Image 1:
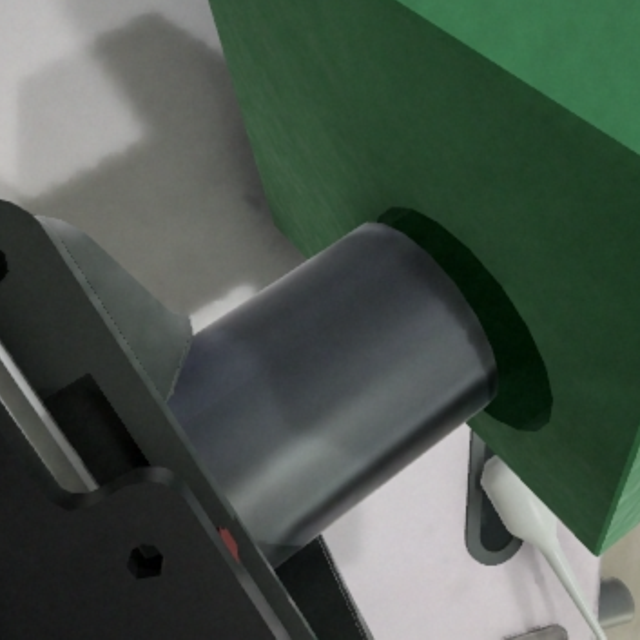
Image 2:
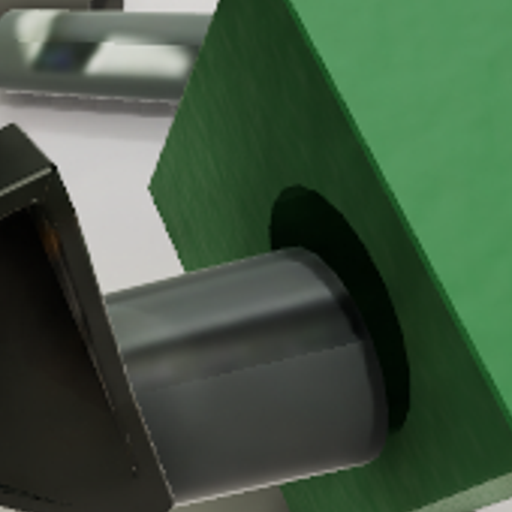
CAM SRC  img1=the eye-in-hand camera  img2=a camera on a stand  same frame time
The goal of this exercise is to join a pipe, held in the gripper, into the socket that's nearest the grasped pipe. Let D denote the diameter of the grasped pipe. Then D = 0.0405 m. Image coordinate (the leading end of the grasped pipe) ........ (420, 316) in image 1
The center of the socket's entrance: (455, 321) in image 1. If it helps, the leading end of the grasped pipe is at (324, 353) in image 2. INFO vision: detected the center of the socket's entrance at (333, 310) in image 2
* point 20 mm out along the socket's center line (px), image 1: (365, 384)
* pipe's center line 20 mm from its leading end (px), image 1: (336, 375)
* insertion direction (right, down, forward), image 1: [0.81, -0.54, 0.22]
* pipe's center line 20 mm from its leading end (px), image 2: (212, 380)
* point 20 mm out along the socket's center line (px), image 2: (219, 342)
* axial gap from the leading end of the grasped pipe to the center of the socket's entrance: 1.6 mm
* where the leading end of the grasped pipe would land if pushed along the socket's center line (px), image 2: (333, 351)
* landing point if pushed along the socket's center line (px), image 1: (427, 311)
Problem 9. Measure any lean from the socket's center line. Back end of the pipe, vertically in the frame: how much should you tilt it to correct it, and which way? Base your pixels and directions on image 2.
2.1°, down
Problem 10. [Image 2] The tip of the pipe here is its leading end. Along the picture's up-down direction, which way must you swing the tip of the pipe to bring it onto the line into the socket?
Upward
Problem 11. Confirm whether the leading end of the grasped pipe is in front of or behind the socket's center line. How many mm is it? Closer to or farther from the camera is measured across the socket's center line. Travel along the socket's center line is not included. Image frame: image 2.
7.0 mm behind
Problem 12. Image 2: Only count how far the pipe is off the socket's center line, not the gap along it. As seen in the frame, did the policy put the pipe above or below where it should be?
Below
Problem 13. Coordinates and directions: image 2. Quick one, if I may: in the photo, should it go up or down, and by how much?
Up, 7.0 mm
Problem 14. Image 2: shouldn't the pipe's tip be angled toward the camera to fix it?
yes
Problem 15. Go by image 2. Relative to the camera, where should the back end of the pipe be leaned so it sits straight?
Away from the camera
